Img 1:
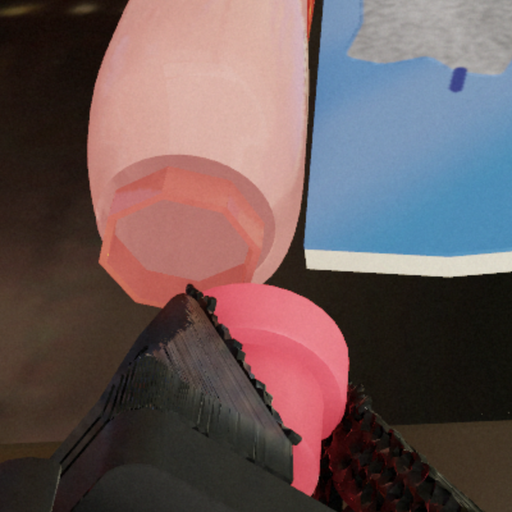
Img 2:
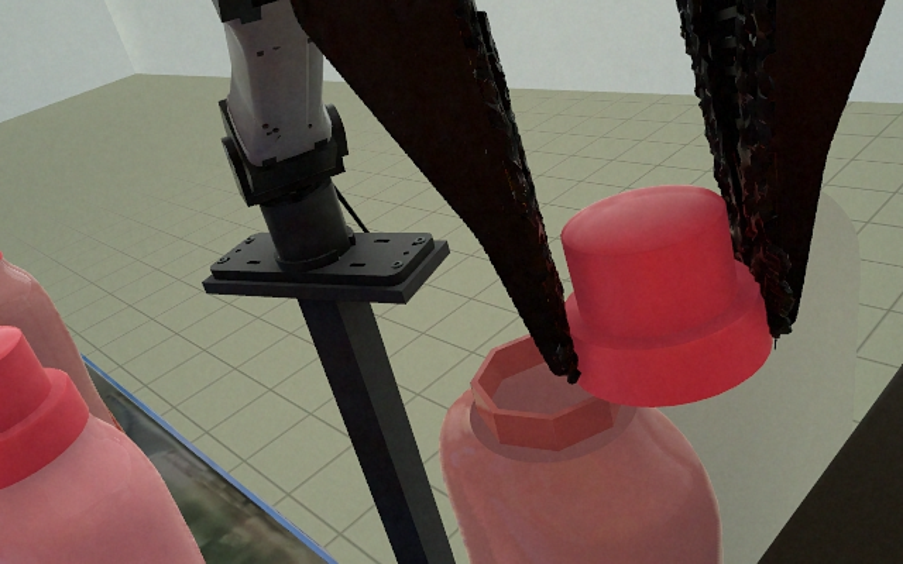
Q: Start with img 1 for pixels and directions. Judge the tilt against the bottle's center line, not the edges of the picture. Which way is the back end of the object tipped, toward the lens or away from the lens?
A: Toward the lens
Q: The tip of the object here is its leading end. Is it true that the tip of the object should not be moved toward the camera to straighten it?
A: No
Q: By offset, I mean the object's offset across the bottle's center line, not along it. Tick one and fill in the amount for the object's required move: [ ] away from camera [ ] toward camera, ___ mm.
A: Toward camera, 17.1 mm
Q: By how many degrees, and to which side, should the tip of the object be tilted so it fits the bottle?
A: 2° to the left
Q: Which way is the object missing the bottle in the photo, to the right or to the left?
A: It's missing it to the right.
